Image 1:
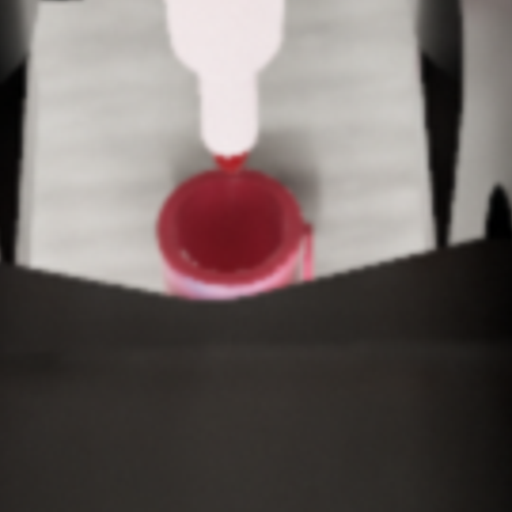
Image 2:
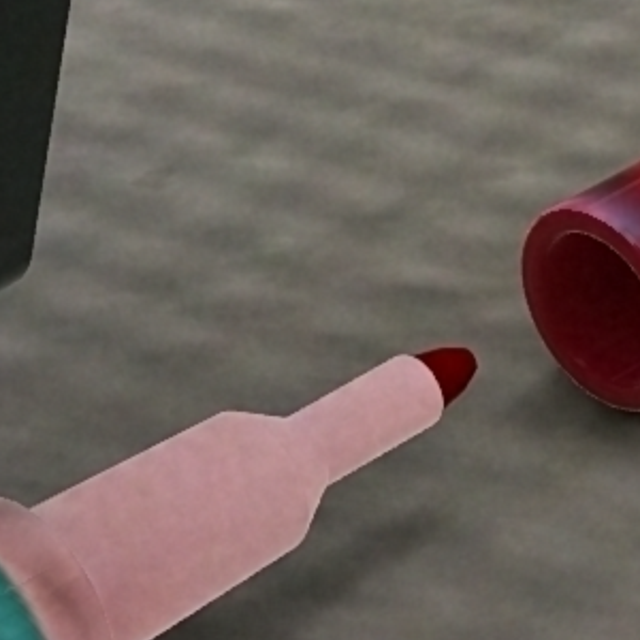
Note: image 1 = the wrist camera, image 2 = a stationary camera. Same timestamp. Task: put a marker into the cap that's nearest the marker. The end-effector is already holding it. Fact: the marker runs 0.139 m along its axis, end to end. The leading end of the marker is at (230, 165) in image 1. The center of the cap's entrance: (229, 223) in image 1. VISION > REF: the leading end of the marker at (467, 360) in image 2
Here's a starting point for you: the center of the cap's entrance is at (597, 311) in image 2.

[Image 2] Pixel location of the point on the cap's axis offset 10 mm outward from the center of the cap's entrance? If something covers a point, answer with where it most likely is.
(494, 372)

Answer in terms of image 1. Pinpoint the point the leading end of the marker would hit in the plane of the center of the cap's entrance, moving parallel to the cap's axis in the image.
(234, 236)

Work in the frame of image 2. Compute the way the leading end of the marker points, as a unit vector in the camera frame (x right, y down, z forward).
[0.67, -0.39, 0.63]

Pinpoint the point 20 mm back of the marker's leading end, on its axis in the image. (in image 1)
(225, 26)

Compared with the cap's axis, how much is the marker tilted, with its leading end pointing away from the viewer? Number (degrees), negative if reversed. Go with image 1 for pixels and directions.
0

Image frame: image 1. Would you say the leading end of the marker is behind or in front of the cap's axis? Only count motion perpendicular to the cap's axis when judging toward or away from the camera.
In front

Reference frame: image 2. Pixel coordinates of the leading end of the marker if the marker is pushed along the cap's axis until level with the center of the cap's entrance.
(589, 289)

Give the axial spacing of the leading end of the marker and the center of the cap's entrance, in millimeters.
12 mm

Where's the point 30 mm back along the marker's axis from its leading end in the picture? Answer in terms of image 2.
(125, 555)

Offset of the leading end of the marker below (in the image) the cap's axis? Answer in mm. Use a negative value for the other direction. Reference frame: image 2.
-2

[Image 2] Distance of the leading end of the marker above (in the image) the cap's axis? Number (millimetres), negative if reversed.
2
